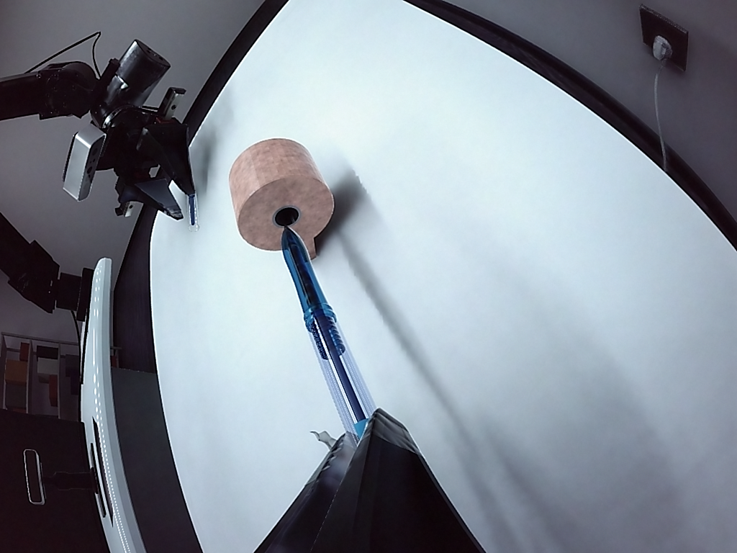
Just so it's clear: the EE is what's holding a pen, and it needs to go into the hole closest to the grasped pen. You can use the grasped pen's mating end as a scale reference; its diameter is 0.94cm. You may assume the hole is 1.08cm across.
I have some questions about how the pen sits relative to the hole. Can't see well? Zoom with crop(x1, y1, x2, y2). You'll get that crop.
crop(230, 180, 340, 290)
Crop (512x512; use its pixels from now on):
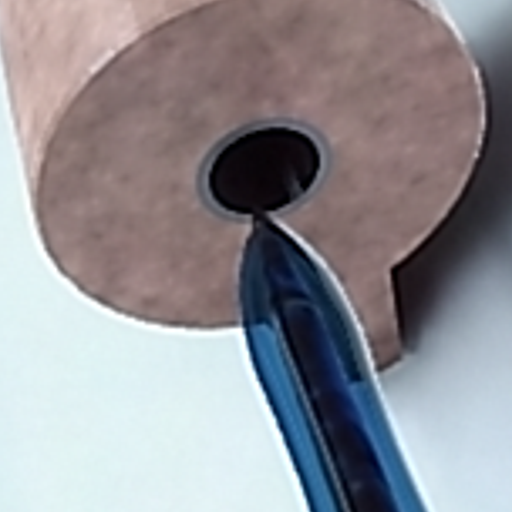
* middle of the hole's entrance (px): [264, 172]
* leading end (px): [255, 207]
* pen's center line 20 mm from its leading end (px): [303, 340]
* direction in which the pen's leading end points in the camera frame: [-0.38, -0.67, 0.63]
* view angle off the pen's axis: 37°
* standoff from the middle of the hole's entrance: 2 mm
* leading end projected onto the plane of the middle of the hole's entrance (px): [250, 192]
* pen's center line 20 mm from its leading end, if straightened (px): [313, 364]
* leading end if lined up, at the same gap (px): [270, 186]

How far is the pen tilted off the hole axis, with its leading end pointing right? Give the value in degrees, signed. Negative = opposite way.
0

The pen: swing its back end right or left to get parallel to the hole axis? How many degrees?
0°

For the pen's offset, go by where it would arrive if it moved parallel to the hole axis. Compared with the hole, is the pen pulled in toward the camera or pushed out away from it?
Pushed out

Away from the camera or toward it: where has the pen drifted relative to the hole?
Away from it

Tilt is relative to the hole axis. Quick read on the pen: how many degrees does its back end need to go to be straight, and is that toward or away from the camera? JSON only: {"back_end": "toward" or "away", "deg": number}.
{"back_end": "away", "deg": 9}

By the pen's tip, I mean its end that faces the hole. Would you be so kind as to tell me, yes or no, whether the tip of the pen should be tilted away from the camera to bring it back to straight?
No
